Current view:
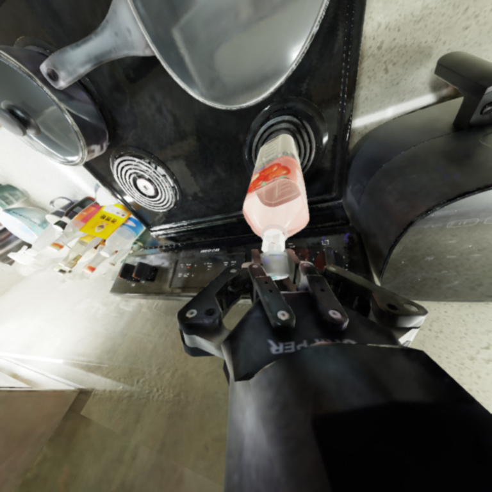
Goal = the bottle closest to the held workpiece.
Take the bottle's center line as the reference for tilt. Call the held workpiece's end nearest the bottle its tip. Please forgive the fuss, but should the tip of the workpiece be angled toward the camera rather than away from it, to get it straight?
No
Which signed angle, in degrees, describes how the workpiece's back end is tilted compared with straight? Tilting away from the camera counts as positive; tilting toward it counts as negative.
+16°
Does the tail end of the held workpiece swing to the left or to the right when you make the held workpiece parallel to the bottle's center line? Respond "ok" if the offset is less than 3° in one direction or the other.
left
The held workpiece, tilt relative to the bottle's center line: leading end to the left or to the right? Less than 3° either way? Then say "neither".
left
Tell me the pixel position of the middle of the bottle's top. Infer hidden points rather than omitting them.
(272, 249)
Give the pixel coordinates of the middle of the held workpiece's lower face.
(272, 256)
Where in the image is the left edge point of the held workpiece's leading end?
(257, 257)
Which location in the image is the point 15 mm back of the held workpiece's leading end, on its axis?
(273, 269)
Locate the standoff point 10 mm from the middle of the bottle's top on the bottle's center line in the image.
(272, 256)
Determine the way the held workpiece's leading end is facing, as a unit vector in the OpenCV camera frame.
[-0.03, -0.90, 0.43]
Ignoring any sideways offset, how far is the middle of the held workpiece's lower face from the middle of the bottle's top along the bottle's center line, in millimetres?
9.4 mm
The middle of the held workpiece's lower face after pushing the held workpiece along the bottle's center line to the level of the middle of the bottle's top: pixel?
(272, 249)
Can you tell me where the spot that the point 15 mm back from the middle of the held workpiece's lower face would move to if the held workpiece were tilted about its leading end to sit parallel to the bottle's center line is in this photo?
(271, 267)
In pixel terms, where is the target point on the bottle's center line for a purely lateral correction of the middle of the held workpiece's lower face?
(272, 256)
